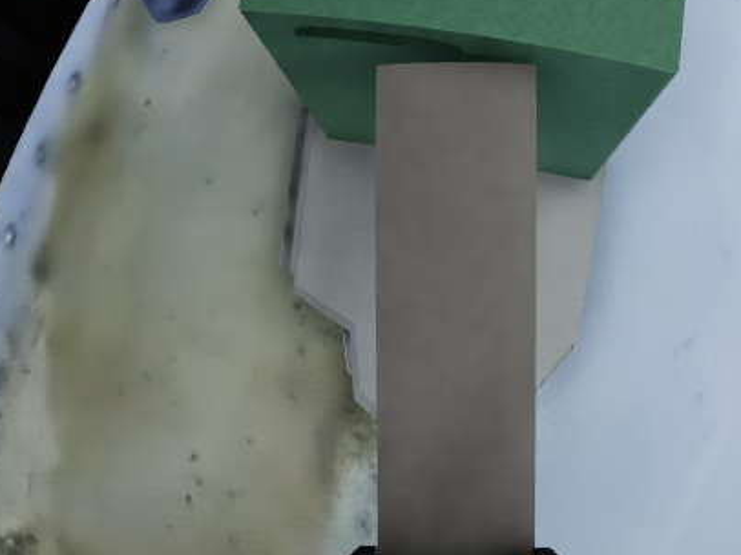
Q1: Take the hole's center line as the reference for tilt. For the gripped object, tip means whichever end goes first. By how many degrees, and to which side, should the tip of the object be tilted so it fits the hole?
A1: 10° to the right
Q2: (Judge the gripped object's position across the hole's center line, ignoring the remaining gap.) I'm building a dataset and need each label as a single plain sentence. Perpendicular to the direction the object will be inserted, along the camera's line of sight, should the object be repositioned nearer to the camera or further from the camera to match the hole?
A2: It should be repositioned further from the camera.
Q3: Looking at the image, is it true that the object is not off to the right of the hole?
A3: No
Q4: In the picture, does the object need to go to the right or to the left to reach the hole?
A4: It needs to go to the left.
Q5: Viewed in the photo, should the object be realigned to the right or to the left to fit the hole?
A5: Left
